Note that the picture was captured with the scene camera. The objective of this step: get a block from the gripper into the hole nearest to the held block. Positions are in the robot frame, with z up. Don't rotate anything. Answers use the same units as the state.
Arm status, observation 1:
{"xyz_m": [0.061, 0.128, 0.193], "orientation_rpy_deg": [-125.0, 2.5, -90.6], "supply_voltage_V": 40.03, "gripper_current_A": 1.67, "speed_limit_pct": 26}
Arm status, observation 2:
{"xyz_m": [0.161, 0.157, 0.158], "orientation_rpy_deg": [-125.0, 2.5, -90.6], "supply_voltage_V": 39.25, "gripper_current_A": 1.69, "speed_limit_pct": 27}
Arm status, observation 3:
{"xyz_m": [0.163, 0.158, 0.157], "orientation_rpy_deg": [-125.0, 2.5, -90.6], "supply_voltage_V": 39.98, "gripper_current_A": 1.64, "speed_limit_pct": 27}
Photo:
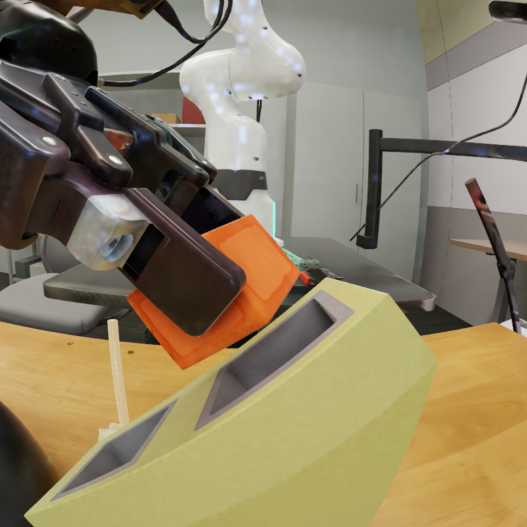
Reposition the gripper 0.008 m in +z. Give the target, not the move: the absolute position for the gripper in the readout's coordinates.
[0.163, 0.158, 0.165]
